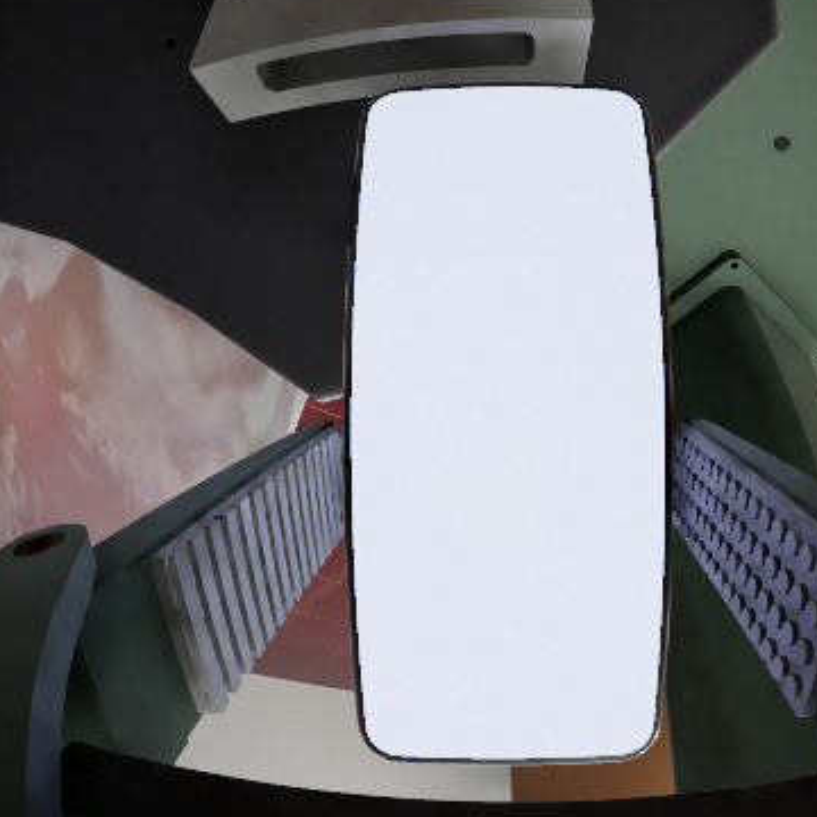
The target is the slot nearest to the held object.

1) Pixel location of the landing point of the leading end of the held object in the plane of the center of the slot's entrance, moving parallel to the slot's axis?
(504, 50)
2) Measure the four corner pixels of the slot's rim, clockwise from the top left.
(251, 65), (535, 32), (533, 66), (269, 93)
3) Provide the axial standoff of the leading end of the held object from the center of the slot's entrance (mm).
14.8 mm
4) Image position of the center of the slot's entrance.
(391, 57)
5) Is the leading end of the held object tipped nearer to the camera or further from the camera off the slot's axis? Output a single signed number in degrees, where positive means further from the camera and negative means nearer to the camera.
-3
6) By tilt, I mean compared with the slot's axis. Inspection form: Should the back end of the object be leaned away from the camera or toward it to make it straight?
The back end should be leaned 3° toward the camera.
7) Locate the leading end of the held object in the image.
(504, 88)
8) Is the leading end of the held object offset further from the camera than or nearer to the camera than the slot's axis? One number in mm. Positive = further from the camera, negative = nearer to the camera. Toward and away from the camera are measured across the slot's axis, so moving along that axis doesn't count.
-3.7
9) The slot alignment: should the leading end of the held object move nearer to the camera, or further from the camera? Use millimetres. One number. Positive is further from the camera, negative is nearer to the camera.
3.7
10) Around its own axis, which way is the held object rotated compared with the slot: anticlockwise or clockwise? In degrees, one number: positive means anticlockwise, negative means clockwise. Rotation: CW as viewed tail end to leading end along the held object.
0
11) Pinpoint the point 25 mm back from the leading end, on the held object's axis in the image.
(505, 167)
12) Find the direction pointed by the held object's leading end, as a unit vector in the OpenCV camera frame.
[-0.01, -1.00, -0.07]
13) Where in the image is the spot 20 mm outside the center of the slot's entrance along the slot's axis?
(385, 109)
